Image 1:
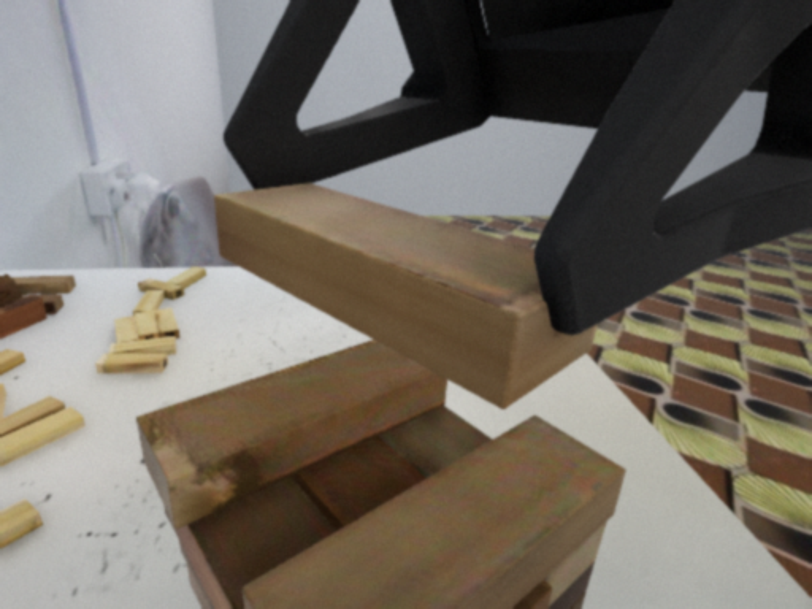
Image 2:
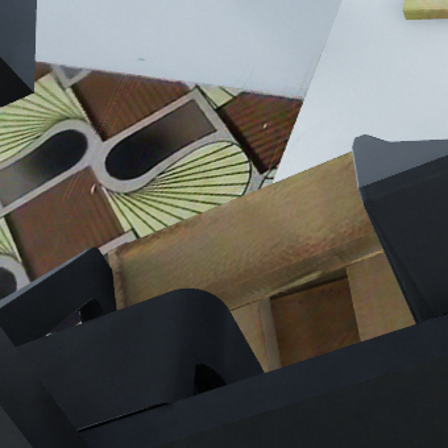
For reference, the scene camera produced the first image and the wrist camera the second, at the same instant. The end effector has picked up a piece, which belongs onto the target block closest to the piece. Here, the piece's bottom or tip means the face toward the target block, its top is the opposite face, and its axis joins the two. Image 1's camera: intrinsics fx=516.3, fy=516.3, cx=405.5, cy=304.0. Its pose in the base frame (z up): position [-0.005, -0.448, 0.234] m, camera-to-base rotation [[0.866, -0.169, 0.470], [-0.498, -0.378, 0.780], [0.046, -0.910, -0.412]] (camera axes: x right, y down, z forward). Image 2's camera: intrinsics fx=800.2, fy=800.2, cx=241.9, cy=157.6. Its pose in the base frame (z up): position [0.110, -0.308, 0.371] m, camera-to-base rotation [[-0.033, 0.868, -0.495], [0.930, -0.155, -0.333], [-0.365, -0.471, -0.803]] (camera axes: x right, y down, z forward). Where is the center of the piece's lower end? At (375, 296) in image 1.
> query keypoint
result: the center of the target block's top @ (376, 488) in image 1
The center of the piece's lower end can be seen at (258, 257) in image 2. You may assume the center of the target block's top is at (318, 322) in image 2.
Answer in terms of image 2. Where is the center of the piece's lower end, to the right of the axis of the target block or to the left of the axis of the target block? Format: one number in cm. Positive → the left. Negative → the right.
0.17
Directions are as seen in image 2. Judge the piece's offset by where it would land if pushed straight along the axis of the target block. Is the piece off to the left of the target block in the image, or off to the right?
It's off to the left.
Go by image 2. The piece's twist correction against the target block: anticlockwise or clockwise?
The twist correction is clockwise.
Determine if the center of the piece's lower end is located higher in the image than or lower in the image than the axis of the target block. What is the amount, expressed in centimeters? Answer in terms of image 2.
higher, 0.22 cm
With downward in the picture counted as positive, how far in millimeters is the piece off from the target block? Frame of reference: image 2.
-2.2 mm
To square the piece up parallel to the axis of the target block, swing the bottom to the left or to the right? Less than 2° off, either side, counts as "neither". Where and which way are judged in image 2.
neither
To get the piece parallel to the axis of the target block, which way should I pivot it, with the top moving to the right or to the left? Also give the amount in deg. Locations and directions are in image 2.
0°
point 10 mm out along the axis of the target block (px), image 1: (377, 451)
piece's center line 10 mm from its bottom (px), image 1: (377, 240)
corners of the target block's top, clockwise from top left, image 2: (269, 299), (355, 274), (372, 347), (281, 371)
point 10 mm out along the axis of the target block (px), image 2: (308, 311)
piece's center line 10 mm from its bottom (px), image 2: (243, 242)
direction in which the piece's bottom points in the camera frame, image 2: [0.37, 0.47, 0.80]
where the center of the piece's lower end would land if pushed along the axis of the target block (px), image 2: (312, 315)
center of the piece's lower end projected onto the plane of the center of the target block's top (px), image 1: (370, 497)
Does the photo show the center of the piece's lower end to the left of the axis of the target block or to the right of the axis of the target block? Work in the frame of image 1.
left
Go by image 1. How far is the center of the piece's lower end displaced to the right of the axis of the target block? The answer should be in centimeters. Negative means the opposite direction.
-0.11
